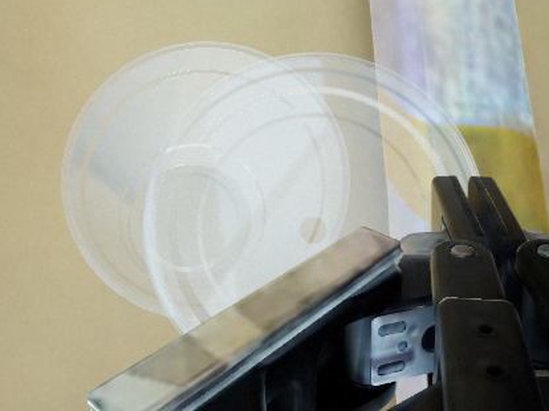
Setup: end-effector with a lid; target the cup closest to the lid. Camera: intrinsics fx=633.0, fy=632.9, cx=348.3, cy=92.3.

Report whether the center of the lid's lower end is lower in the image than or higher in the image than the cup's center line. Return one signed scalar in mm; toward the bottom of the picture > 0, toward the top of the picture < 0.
+19.9
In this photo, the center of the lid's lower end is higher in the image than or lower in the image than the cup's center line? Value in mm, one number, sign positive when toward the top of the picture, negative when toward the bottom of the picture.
-19.9
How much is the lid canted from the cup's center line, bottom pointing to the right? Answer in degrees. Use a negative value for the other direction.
+16
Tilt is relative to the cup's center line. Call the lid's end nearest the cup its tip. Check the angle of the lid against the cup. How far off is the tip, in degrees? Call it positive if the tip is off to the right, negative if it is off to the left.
+16°
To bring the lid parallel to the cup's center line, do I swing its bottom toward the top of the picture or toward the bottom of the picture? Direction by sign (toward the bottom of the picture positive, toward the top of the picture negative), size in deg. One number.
+22
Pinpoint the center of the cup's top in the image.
[215, 170]
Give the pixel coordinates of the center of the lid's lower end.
[315, 223]
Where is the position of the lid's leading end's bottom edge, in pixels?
[315, 392]
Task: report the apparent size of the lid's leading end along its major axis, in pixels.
342
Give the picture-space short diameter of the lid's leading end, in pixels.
337
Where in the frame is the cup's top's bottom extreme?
[203, 322]
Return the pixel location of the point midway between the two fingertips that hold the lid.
[462, 211]
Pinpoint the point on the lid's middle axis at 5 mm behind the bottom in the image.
[314, 227]
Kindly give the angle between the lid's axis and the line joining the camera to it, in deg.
13
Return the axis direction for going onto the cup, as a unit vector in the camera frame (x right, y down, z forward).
[-0.30, 0.33, 0.90]
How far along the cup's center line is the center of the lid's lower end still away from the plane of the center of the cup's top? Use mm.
Can't tell exactly from nearly end-on: probably 24 to 45 mm. A look from the side would help.
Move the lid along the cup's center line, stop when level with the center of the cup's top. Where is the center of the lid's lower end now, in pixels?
[292, 236]
